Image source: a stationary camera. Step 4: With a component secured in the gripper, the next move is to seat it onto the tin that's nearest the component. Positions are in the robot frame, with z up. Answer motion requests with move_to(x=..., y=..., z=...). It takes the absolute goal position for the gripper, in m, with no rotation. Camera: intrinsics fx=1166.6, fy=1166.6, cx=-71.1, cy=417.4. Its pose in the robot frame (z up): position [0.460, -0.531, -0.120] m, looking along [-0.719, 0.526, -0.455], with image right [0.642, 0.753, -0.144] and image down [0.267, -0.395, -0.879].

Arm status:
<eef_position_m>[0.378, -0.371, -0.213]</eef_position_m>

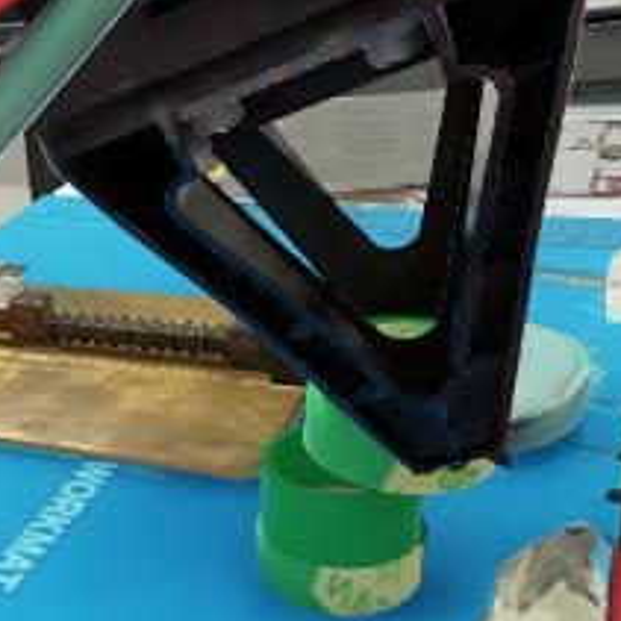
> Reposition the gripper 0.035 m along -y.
move_to(x=0.378, y=-0.406, z=-0.213)

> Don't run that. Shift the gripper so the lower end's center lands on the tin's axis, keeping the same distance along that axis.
move_to(x=0.370, y=-0.375, z=-0.213)
